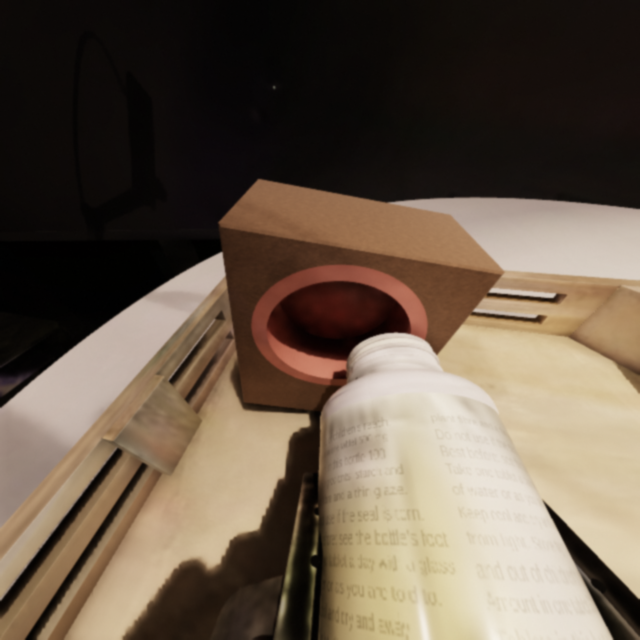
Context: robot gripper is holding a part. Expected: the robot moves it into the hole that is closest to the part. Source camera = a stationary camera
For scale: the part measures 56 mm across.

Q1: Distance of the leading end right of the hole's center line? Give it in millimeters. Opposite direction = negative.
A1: 20

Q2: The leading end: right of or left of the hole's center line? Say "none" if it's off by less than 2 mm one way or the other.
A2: Right
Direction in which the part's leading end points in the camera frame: [0.04, -0.69, 0.72]
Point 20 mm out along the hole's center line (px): [337, 384]
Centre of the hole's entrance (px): [337, 340]
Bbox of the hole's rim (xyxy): [266, 281, 410, 379]
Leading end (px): [389, 360]
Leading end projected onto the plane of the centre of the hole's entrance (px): [388, 357]
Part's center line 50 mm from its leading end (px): [420, 511]

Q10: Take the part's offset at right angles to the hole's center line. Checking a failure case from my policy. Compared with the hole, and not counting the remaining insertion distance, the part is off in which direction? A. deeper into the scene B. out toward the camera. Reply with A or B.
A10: A

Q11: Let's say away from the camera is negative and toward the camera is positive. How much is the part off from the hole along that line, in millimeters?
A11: -14 mm

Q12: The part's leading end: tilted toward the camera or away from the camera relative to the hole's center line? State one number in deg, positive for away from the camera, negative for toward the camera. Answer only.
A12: 0
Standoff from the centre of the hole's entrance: 2 mm

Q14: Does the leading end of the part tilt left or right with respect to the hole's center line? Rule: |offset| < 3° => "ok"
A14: ok
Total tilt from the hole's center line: 0°
